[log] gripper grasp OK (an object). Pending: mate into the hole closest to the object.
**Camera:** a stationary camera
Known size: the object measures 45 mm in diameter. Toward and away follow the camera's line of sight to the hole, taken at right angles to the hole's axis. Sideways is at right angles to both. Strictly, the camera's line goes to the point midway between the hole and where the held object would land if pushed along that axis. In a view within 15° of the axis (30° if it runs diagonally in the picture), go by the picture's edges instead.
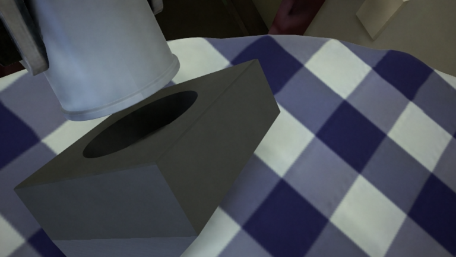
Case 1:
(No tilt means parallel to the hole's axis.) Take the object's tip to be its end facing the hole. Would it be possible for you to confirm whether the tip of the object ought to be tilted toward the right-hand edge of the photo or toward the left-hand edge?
It ought to be tilted toward the right-hand edge.
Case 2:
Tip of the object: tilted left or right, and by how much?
Left by 3°
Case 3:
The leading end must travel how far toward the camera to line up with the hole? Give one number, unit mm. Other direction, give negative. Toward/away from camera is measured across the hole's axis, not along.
-3.0
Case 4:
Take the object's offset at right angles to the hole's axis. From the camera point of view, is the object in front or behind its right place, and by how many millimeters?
In front, 3.0 mm
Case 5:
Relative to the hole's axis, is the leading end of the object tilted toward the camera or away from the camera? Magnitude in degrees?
9° away
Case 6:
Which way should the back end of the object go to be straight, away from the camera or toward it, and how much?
Away from the camera, 9 degrees.
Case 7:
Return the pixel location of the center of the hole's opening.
(140, 121)
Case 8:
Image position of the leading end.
(122, 87)
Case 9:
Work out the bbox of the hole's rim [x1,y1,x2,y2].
[82, 90, 197, 158]
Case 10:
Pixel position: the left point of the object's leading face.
(63, 114)
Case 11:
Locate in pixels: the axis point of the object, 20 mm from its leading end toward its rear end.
(96, 35)
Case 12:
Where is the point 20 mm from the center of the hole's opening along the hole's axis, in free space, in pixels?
(113, 74)
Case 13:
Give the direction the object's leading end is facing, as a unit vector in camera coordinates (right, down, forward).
[0.32, 0.82, 0.47]
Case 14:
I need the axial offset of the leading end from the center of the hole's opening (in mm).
15.1
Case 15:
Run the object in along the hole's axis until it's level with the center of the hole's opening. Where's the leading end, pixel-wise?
(142, 122)
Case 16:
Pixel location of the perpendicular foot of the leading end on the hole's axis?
(120, 86)
